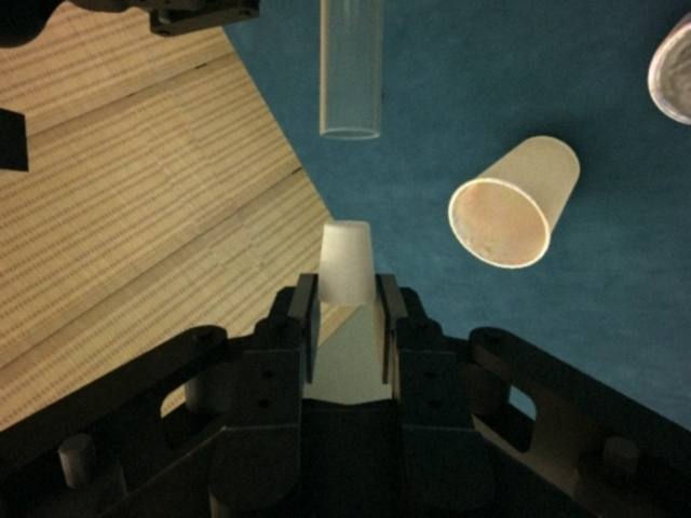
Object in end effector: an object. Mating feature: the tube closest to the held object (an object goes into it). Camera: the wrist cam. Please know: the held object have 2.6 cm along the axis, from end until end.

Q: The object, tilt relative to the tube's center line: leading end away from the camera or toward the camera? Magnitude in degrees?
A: toward, 4°

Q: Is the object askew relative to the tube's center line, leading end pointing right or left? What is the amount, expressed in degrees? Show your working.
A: Leading end at (347, 222)
20 mm back along its center line: (346, 280)
If it were straight, that would be at (346, 281)
The difference has a component of 0.1 px right
At about 2.91 px/mm, that's 0.1 / 2.91 = 0.0 mm
Its back end leans asin(0.0 / 20) = 0° that way
Answer: 0°
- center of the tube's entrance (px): (350, 135)
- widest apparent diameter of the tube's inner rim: 54 px
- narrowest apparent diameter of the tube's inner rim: 8 px
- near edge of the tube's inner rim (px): (350, 131)
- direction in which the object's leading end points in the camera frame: [0.01, -0.98, -0.19]

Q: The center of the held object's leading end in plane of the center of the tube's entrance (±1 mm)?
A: no
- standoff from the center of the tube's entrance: 29.8 mm
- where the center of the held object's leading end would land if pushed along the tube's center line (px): (348, 131)
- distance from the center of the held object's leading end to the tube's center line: 8.2 mm
